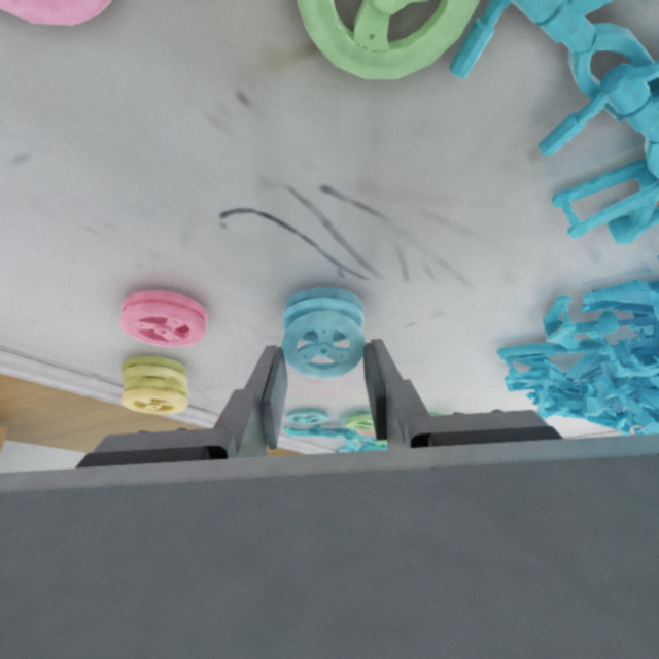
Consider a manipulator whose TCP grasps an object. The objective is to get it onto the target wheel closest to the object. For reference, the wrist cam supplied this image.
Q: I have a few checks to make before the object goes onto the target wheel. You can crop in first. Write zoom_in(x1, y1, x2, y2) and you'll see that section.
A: zoom_in(260, 270, 400, 410)
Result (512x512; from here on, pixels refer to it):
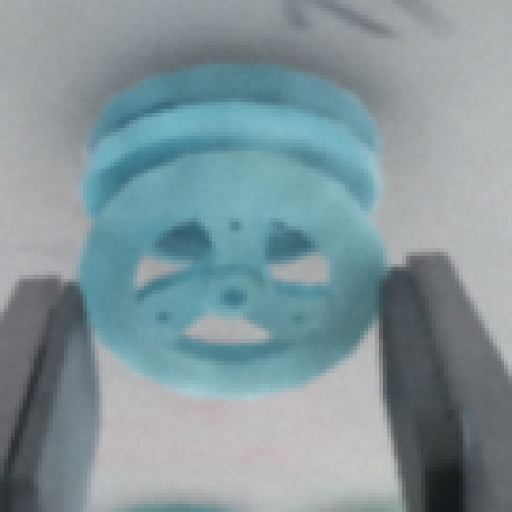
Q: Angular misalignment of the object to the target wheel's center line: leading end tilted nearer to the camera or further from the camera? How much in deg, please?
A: further, 25°
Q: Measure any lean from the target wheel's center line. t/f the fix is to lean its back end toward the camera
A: false
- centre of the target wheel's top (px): (231, 212)
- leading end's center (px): (232, 265)
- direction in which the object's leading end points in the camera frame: [-0.03, -0.62, 0.79]
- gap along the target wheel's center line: 6 mm
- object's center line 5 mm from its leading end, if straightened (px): (233, 310)
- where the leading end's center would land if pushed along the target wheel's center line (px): (231, 215)
